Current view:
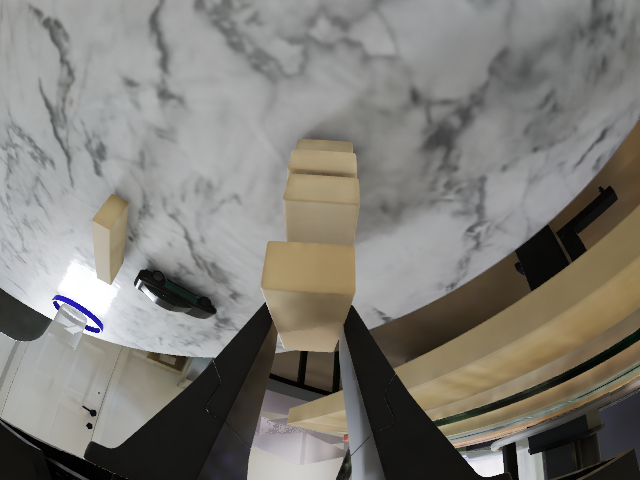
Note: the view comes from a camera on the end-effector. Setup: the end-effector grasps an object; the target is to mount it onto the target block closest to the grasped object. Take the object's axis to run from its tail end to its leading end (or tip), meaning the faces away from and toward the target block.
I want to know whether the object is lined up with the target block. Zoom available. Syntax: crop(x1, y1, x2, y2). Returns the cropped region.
crop(170, 150, 490, 470)
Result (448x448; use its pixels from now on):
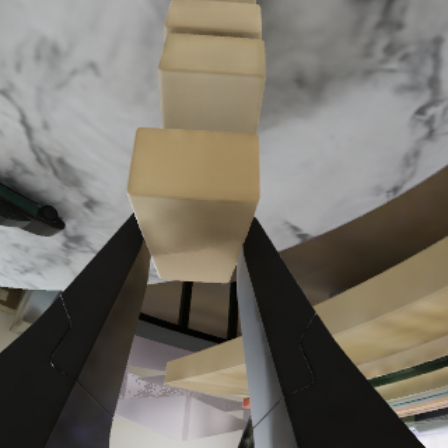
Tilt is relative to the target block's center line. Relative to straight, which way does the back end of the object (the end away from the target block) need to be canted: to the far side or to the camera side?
Camera side
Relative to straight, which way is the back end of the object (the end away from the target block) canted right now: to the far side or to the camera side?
Far side
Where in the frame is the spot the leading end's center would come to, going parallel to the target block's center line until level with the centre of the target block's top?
[200, 164]
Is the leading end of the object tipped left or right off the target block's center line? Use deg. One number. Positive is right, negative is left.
-2
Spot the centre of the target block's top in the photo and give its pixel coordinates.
[206, 171]
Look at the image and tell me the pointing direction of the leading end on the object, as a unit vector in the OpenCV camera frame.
[0.05, -0.84, 0.54]
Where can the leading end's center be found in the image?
[196, 202]
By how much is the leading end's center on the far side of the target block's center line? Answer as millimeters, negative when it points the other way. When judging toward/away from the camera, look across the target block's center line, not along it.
-2.8
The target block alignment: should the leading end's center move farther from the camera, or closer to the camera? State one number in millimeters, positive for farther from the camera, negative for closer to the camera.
2.8
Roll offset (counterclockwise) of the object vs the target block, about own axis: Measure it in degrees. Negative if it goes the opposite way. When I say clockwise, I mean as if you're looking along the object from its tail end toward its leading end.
0
